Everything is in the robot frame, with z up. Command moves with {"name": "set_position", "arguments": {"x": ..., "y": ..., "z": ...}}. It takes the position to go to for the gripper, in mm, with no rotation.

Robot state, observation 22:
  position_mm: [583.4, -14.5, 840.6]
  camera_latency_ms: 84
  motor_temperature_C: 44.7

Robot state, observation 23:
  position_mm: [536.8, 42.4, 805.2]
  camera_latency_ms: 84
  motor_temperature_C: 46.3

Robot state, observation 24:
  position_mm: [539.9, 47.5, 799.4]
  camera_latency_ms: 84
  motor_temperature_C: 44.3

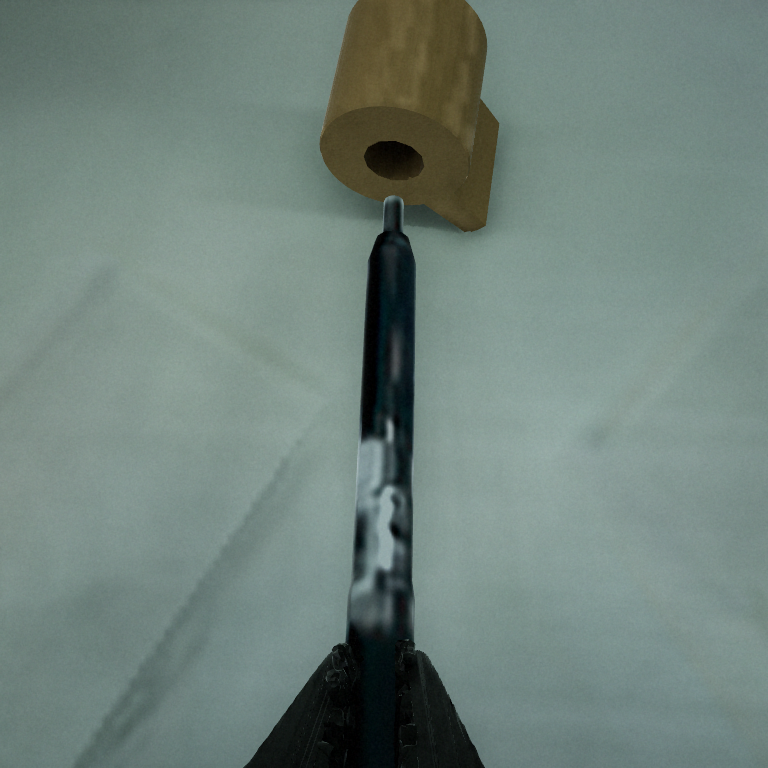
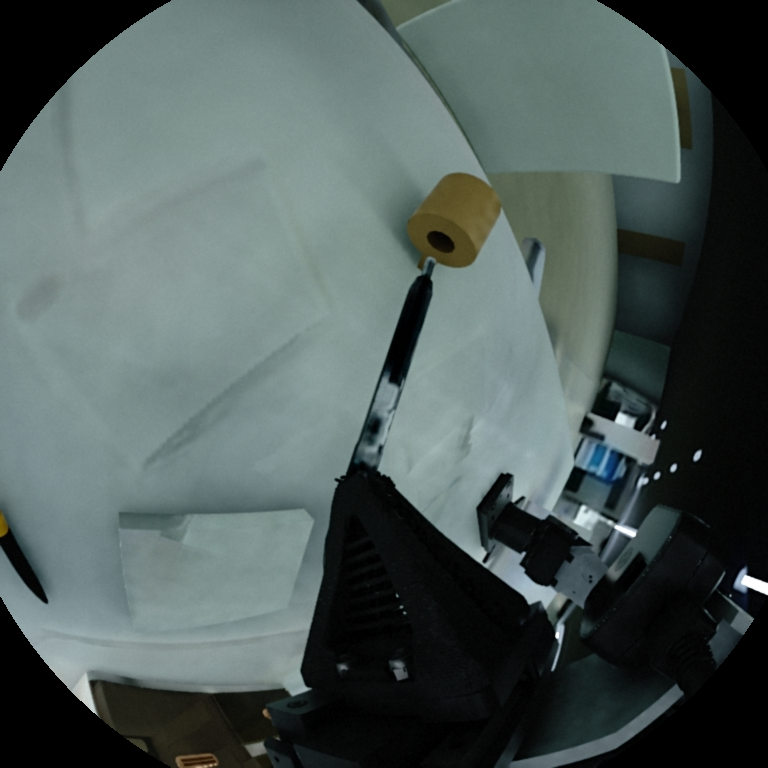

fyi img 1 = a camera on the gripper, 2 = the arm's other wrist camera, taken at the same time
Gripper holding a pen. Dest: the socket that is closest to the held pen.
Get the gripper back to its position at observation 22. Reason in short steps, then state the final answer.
Now at [539.9, 47.5, 799.4]
Move by [43.5, -62.0, 41.2]
x: 539.9 + 43.5 = 583.4
y: 47.5 - 62.0 = -14.5
z: 799.4 + 41.2 = 840.6
Answer: {"name": "set_position", "arguments": {"x": 583.4, "y": -14.5, "z": 840.6}}
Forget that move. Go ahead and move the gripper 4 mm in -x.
{"name": "set_position", "arguments": {"x": 535.9, "y": 47.5, "z": 799.4}}
